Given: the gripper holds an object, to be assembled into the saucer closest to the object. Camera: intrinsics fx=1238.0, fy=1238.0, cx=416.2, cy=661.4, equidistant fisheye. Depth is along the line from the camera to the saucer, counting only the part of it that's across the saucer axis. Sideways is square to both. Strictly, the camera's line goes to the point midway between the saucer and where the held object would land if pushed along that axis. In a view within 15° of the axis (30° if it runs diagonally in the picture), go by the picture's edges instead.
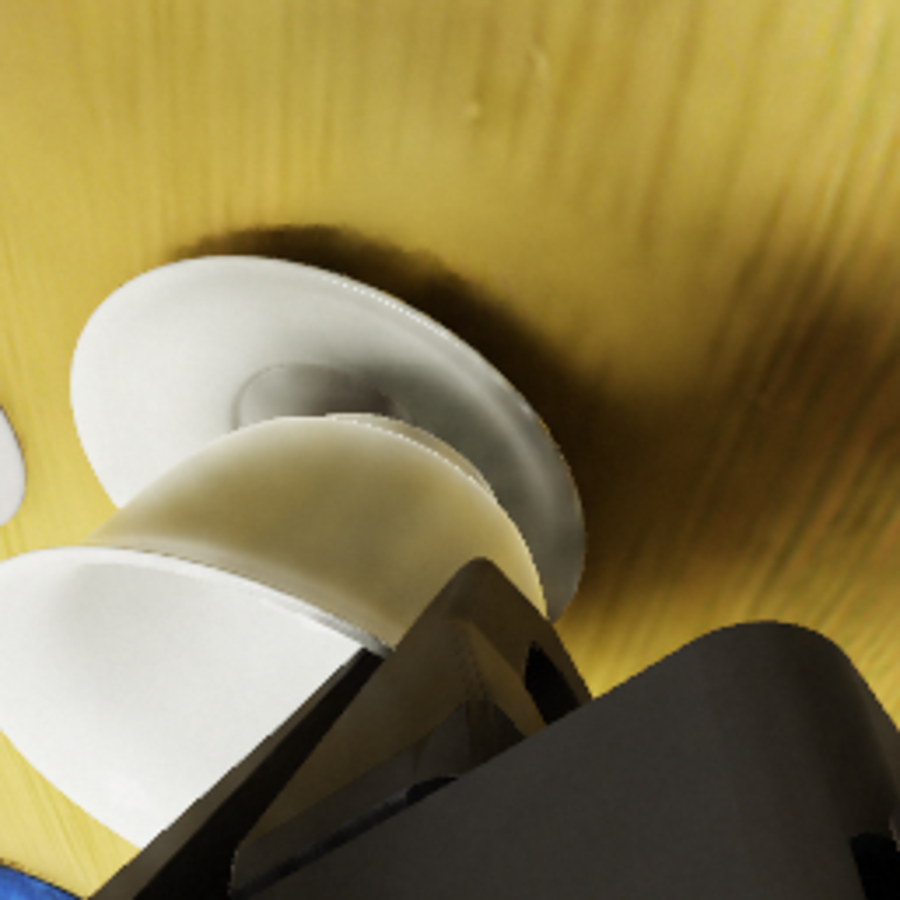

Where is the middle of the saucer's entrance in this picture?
x=311, y=491
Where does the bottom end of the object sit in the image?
x=390, y=501
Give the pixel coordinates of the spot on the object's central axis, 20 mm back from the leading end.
x=341, y=599
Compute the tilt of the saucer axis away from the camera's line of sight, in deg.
53°
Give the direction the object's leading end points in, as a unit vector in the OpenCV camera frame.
[0.34, -0.77, 0.54]
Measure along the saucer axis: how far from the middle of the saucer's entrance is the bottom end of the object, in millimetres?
5.8 mm
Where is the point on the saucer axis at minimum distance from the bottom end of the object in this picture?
x=297, y=516
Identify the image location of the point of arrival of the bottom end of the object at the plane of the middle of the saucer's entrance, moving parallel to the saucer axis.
x=403, y=476
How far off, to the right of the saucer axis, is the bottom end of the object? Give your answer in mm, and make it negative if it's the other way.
11.7
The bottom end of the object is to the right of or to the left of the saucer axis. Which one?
right
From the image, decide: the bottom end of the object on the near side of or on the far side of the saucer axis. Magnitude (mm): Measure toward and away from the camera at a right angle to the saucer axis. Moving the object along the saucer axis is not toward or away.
near side, 14.9 mm
